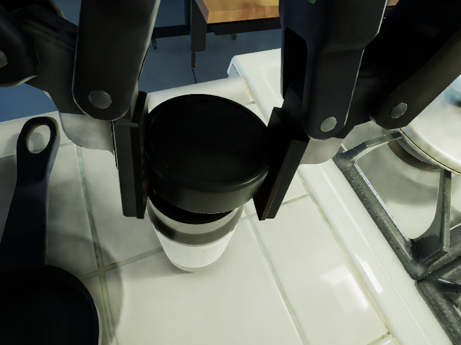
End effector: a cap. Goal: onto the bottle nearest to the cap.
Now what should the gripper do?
Swing the cap's rear end 4.3° to the left and 9.1° toward the viewer, pivoting on its lower end. Shift the cap 3 mm to the left and 3 mm toward the viewer. Then slide it straight on.
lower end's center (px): [205, 160]
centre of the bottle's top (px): [197, 174]
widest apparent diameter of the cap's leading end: 122 px
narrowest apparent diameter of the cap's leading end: 92 px
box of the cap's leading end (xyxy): [143, 120, 263, 214]
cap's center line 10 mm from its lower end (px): [209, 142]
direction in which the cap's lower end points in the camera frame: [-0.20, 0.60, 0.77]
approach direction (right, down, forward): [-0.13, 0.48, 0.87]
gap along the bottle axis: 7 mm
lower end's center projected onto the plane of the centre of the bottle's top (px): [205, 169]
